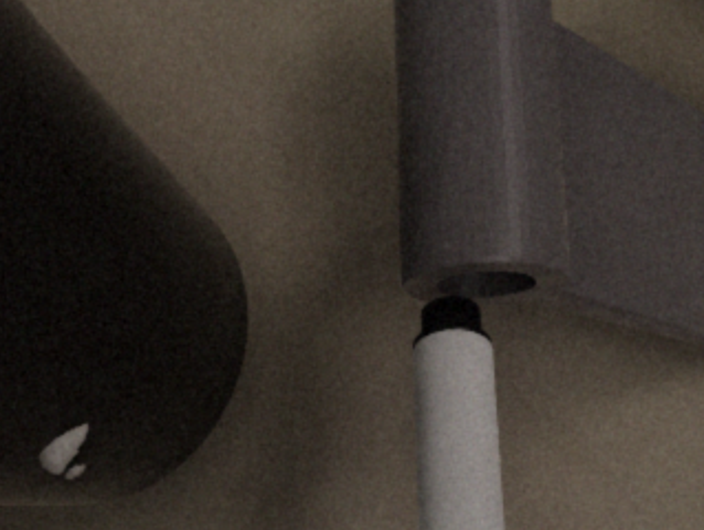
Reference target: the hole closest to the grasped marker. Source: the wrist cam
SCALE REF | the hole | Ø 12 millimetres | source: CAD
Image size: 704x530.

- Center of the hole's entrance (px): (486, 284)
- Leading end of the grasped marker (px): (450, 311)
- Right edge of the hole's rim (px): (536, 282)
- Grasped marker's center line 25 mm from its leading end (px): (460, 504)
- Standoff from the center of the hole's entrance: 3.4 mm
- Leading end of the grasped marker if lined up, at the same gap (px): (487, 311)
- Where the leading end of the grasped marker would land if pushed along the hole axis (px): (449, 284)

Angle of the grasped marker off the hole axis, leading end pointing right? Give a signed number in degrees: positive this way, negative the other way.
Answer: 0

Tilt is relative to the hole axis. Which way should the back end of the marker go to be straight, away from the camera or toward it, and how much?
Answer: Away from the camera, 20 degrees.

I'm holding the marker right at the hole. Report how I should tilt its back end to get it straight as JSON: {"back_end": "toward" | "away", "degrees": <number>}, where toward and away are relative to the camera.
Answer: {"back_end": "away", "degrees": 20}

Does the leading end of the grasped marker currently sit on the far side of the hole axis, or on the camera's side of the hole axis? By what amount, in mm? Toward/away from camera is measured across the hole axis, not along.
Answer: Camera's side, 1.1 mm
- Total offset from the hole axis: 4.5 mm
